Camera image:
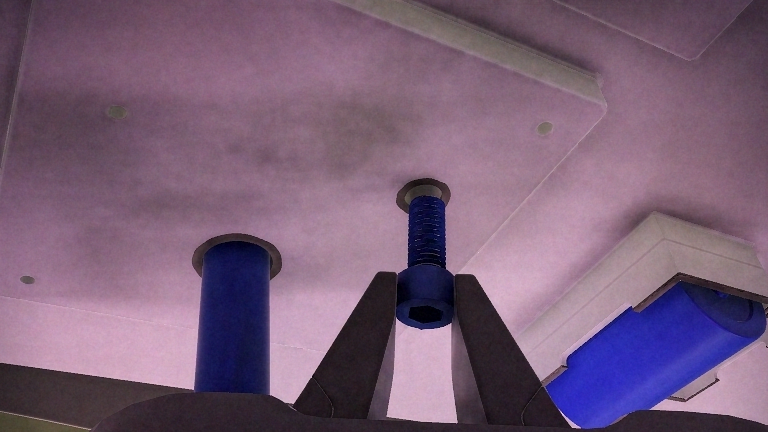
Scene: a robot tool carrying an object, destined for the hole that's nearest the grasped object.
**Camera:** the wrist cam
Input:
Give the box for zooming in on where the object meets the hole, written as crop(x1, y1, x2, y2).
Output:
crop(320, 110, 500, 290)
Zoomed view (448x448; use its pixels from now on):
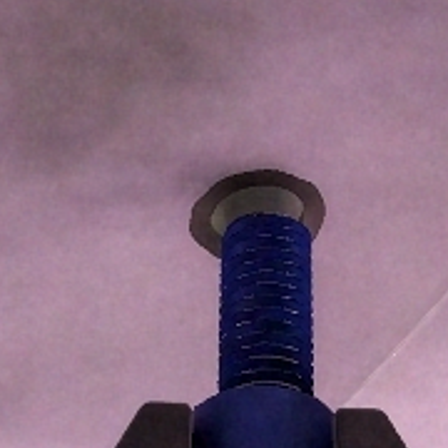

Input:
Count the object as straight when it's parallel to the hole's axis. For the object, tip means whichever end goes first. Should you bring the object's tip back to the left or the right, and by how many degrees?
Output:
The left, 10°

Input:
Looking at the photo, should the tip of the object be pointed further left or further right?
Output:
It should be pointed further left.

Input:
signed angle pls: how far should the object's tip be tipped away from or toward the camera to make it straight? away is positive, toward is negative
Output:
+2°

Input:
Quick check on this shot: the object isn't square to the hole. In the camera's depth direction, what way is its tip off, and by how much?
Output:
Toward the camera, 2°

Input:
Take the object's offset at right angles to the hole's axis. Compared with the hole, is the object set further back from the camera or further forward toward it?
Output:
Further forward
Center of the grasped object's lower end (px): (266, 236)
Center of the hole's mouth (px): (257, 218)
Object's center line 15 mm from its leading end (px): (262, 373)
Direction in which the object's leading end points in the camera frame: [0.06, -0.79, 0.61]
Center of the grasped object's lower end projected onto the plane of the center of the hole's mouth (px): (260, 205)
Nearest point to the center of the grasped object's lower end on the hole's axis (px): (263, 249)
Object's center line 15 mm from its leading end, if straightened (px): (290, 366)
